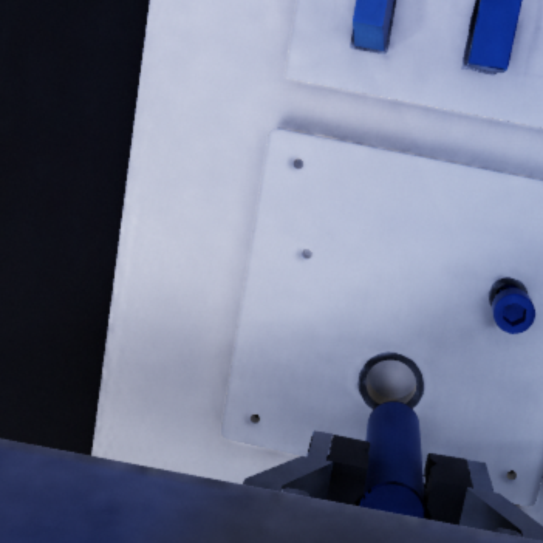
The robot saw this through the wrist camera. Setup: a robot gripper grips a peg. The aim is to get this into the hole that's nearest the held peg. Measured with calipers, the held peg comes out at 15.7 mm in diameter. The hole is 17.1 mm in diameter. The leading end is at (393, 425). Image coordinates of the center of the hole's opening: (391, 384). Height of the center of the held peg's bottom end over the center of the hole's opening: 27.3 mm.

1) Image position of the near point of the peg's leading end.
(398, 400)
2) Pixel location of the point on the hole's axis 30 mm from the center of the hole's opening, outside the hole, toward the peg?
(383, 422)
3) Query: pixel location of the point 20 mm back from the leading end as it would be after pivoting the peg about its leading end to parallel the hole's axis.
(388, 457)
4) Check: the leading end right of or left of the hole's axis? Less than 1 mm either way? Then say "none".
Right
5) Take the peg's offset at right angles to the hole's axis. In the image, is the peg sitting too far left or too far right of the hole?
Right
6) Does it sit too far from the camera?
Yes.
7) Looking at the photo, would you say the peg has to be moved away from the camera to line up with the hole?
No
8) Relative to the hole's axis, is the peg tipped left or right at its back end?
Right
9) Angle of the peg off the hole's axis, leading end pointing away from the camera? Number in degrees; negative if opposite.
2
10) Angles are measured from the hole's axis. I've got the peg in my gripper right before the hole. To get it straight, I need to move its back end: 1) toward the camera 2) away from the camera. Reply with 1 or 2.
2
